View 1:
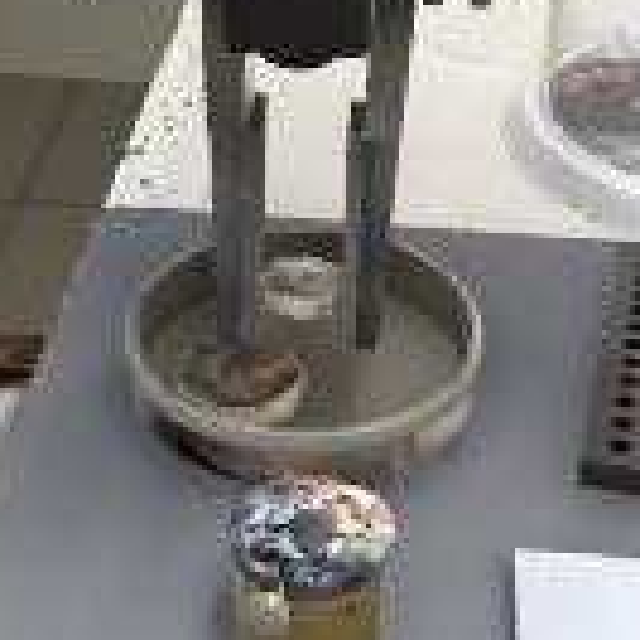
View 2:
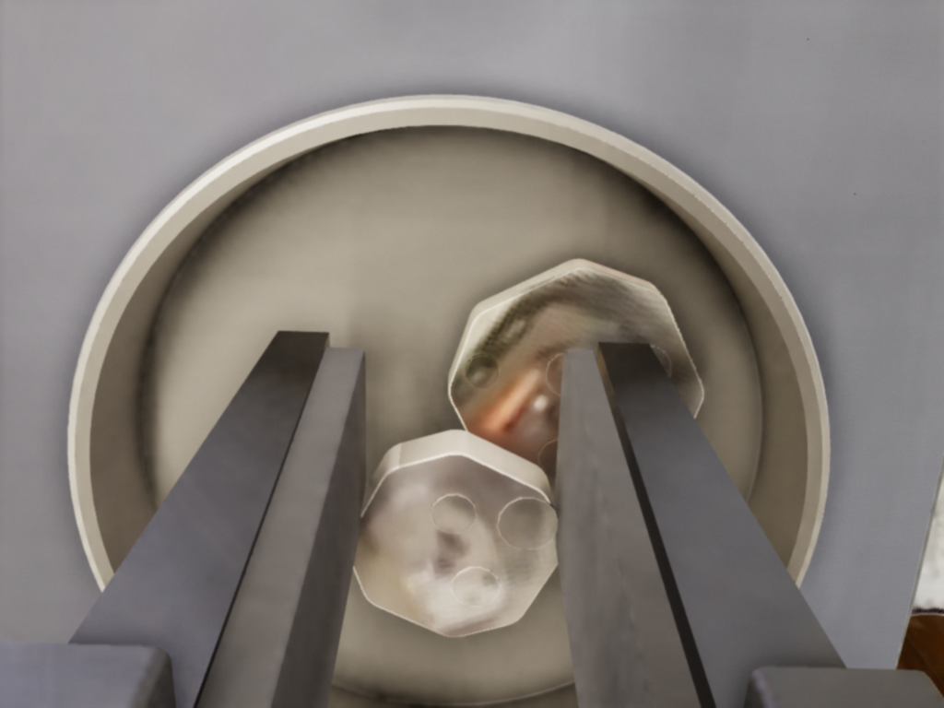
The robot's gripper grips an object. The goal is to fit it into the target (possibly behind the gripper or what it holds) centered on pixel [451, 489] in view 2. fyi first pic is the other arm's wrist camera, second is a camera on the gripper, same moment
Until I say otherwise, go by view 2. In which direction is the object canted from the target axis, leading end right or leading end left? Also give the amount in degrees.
Right, 1°
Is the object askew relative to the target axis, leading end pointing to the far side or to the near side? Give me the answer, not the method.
Near side
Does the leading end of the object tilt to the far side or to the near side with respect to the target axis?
Near side
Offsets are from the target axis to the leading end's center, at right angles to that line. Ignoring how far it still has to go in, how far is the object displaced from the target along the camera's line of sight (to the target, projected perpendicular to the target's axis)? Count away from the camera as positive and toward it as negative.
+1 mm
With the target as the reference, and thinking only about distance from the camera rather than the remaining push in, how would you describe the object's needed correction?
Closer to the camera
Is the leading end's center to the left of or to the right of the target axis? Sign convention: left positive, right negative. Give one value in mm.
0
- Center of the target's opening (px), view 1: (305, 321)
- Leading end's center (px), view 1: (303, 296)
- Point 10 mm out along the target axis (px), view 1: (306, 276)
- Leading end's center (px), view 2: (455, 522)
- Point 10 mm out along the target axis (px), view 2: (450, 542)
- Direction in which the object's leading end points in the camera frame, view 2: [0.00, -0.39, 0.92]
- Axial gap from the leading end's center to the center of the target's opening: 5 mm
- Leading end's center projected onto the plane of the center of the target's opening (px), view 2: (455, 496)
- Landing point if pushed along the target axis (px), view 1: (303, 319)
